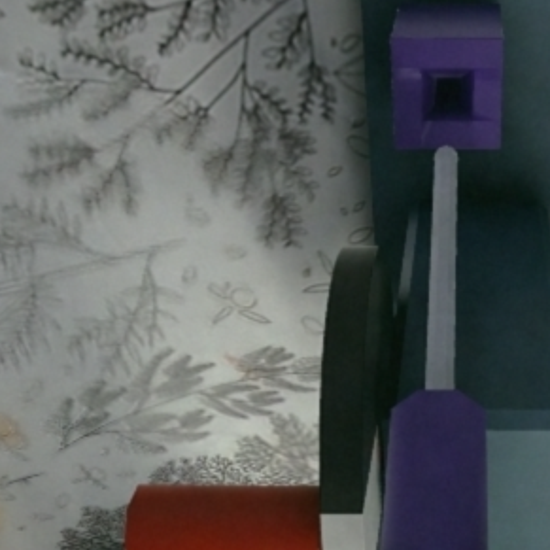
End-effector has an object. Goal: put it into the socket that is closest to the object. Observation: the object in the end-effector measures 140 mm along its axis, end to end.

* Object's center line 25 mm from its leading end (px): [444, 215]
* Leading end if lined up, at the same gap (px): [445, 114]

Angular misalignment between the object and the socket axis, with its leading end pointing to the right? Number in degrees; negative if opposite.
-1
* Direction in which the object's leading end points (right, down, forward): [0.00, -0.74, 0.67]

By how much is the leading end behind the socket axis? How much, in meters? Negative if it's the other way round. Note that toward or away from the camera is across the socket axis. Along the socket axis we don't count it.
0.008

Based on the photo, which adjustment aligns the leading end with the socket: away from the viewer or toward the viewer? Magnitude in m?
0.008 m toward

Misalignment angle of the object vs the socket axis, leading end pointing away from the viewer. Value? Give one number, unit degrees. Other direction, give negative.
-12
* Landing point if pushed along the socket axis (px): [447, 131]
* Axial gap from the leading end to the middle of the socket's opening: 0.014 m
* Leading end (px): [446, 152]
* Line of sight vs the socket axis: 17°
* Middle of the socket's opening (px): [447, 95]
